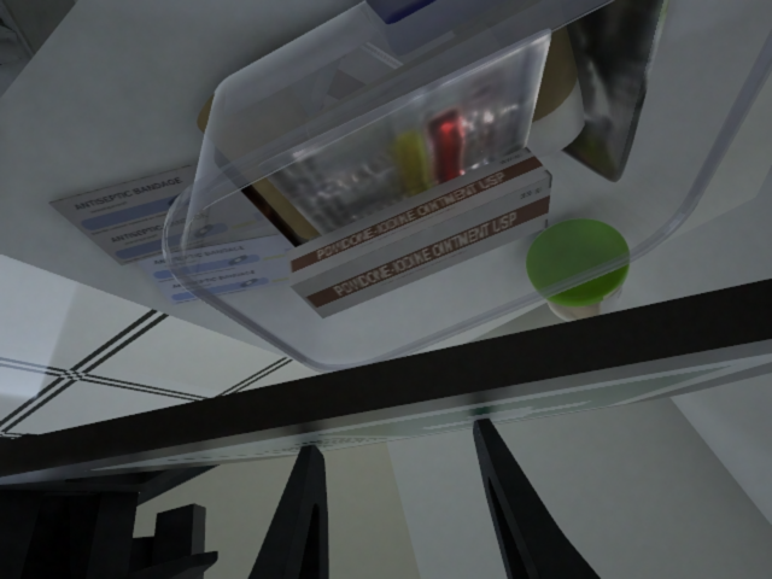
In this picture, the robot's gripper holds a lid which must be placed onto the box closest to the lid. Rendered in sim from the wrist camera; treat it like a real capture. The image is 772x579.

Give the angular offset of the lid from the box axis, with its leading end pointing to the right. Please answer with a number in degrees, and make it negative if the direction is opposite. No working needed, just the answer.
+11
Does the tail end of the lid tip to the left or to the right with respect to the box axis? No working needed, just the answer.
Left
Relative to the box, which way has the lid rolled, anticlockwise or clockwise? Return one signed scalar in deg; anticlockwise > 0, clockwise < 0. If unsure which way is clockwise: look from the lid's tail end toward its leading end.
+1
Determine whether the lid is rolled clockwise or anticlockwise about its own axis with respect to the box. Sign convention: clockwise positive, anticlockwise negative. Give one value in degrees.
-1
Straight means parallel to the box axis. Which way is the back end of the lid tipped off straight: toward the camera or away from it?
The back end is tipped away from the camera.
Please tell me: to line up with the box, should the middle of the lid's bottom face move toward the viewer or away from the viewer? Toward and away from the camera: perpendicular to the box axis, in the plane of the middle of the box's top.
Toward
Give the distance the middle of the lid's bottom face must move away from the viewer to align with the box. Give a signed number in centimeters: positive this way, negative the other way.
-0.46
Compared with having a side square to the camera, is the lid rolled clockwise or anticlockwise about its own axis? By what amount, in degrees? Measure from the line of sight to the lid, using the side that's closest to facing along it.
Anticlockwise, 14°
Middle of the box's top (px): (480, 244)
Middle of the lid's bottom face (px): (407, 410)
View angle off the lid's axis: 84°
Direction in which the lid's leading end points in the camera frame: [-0.13, -0.90, 0.43]
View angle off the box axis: 54°
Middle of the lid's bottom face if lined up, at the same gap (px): (544, 351)
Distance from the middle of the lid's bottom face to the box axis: 4.47 cm
